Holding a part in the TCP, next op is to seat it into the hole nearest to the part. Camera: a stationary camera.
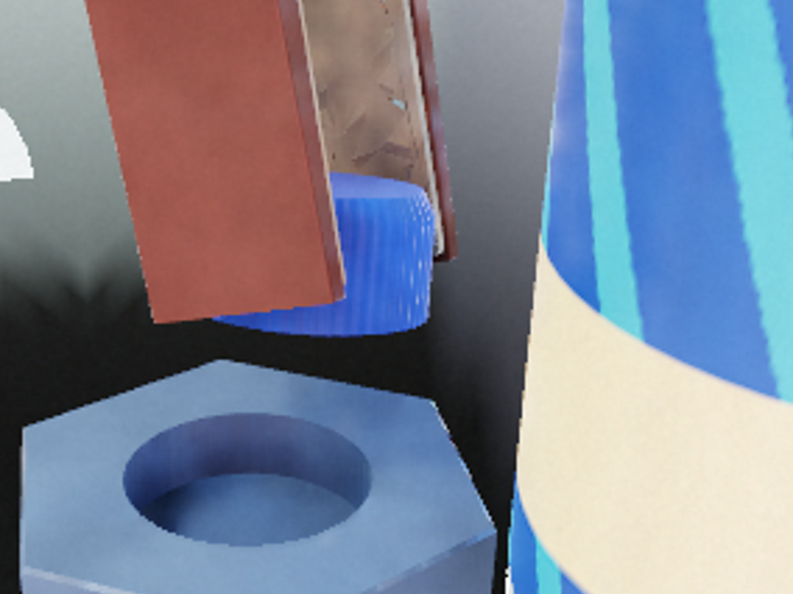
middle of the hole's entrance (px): (248, 474)
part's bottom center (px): (309, 308)
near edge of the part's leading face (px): (312, 335)
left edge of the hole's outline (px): (123, 474)
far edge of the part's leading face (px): (306, 285)
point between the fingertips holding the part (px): (317, 280)
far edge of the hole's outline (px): (251, 413)
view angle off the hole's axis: 57.9°
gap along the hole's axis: 16.7 mm
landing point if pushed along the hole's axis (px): (307, 421)
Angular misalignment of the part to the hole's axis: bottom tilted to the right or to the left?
left
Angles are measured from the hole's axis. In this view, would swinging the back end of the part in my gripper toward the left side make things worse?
No
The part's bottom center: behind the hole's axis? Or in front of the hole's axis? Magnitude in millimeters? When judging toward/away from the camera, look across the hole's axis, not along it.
13.4 mm behind
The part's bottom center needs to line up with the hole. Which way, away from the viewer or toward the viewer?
toward
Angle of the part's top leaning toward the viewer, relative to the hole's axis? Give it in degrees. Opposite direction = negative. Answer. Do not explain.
-13.6
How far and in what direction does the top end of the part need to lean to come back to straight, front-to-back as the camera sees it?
13.6° toward the camera
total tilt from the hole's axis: 13.8°
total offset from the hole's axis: 15.4 mm
